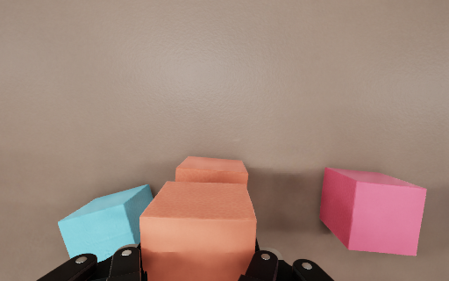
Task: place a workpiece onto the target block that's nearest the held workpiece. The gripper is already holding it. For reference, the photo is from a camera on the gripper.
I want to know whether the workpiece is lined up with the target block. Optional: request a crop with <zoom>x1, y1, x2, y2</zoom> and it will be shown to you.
<zoom>110, 120, 270, 280</zoom>
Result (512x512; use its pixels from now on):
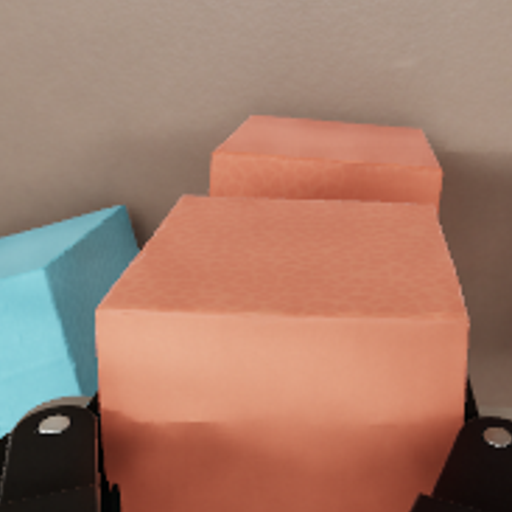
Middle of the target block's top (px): x=315, y=278
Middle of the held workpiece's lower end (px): x=308, y=312
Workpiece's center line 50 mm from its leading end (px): x=283, y=450
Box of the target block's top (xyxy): [191, 147, 442, 405]
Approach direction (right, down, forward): [0.01, -0.09, 1.00]
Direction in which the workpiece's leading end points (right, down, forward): [0.00, -0.14, 0.99]
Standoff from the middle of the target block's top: 9.3 mm
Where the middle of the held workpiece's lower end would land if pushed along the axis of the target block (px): x=311, y=296

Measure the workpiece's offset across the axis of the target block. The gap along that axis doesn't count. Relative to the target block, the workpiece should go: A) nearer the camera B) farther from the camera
A

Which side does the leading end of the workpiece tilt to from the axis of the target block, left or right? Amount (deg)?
Left, 1°

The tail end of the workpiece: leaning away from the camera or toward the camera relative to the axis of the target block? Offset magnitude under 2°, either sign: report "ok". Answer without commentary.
Away

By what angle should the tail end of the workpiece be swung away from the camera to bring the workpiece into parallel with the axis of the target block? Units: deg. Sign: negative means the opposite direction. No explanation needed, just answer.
-3

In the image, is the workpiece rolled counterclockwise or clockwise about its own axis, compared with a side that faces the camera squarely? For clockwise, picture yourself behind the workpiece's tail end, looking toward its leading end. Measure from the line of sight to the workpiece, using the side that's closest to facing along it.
Counterclockwise

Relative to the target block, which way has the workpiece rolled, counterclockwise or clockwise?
Counterclockwise
